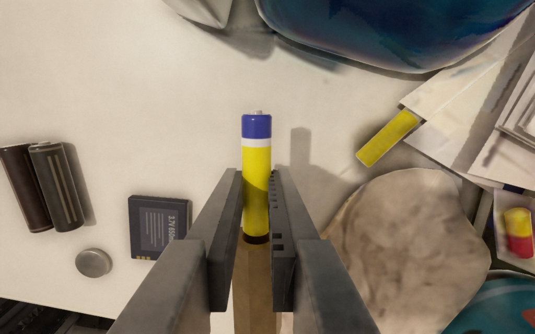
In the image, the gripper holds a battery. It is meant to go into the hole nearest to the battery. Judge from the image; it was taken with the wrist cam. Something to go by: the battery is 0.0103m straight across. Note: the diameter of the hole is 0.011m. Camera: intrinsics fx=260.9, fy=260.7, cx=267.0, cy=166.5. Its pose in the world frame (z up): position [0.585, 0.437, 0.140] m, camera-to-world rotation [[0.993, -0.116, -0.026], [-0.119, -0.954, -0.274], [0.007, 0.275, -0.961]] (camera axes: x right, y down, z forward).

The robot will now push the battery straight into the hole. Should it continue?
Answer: Not yet. Move the battery 2.0 mm to the near side. Then push it straight in.

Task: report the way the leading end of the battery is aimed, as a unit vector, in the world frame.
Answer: [-0.13, -0.99, 0.02]

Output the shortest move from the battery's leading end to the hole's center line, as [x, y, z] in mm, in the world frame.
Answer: [0.3, 0.0, 2.0]

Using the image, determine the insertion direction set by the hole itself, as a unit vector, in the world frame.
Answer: [-0.12, -0.99, 0.00]

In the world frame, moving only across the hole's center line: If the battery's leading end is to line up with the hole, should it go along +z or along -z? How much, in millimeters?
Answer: 2.0 mm +z
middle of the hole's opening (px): (257, 236)
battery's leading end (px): (256, 230)
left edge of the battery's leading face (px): (242, 231)
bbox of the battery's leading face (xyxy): [242, 224, 270, 238]
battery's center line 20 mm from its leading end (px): (256, 179)
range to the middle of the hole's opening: 9.9 cm
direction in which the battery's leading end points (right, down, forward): [-0.01, 0.97, 0.26]
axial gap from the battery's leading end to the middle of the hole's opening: 1.2 mm
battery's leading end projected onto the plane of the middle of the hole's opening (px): (256, 233)
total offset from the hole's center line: 2.0 mm
